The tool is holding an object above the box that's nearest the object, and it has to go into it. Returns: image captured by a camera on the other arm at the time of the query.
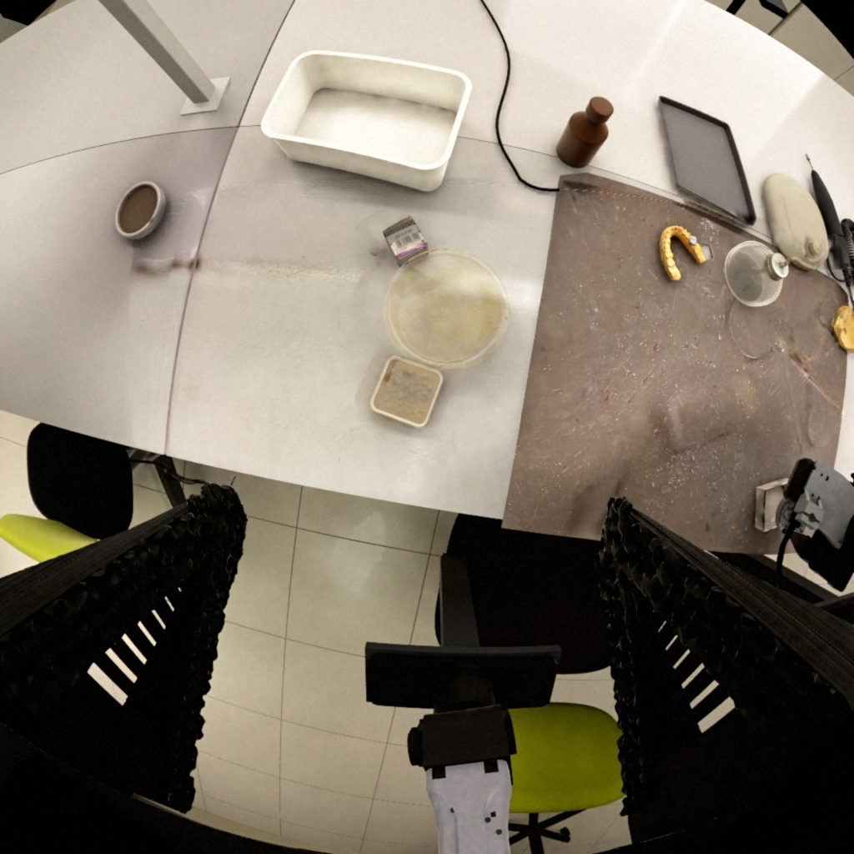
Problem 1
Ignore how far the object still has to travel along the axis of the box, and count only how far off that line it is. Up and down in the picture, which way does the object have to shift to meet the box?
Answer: Up

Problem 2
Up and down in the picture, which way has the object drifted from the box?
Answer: Down

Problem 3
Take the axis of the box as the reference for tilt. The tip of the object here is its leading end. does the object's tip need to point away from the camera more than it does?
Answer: no

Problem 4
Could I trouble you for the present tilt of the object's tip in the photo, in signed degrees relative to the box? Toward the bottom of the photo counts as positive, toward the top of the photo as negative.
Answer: +4°

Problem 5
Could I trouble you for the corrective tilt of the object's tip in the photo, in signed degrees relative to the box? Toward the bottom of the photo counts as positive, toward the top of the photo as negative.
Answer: -4°
